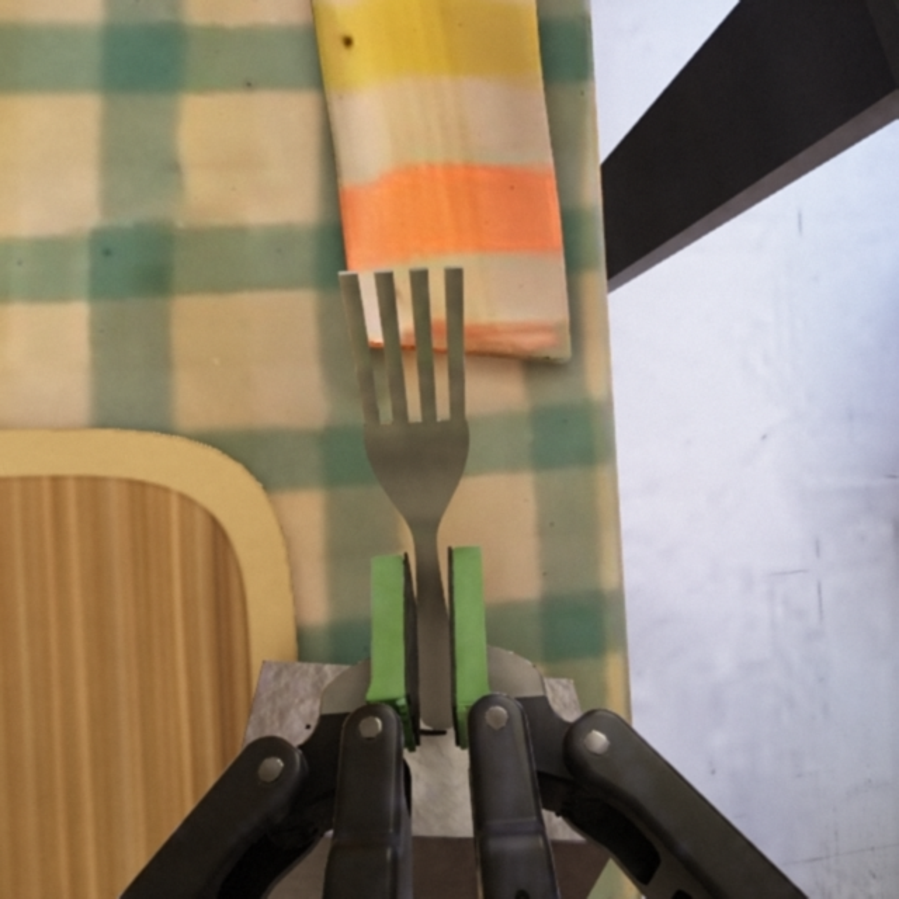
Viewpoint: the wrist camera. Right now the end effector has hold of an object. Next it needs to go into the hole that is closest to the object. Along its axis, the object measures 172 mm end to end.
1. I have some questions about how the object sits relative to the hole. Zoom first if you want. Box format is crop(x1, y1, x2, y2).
crop(370, 610, 530, 770)
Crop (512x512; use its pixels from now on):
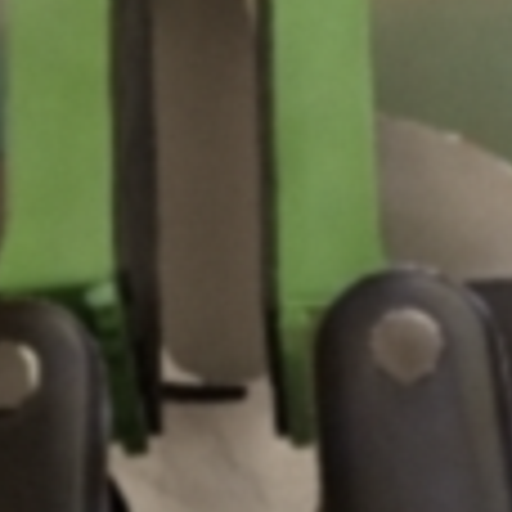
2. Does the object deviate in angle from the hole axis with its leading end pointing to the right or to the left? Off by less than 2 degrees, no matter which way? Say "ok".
Right
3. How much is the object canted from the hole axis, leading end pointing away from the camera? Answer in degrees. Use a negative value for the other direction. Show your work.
Leading end at (235,380)
50 mm back along its center line: (213,138)
If it were straight, that would be at (316,62)
The difference has a component of 86.9 px nearer to the camera
At about 7.96 px/mm, that's 86.9 / 7.96 = 10.9 mm
Its tail end leans asin(10.9 / 50) = 13° that way, so its leading end points further from the camera
Answer: +13
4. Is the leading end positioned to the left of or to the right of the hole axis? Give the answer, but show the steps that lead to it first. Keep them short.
Leading end at (235,380), hole at (175,392)
Gap along the axis ≈ 3.2 mm
Pushed straight in, it lands at (230,399)
Its miss has a component of 55.0 px to the right
Scale that way ≈ 9.02 px/mm
Offset = 55.0 / 9.02 = 6.1 mm
Answer: Right
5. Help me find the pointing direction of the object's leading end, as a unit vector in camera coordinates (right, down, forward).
[0.03, 0.76, 0.65]
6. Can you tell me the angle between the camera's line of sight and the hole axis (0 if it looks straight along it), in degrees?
35 degrees
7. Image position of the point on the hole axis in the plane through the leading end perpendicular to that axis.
(179,374)
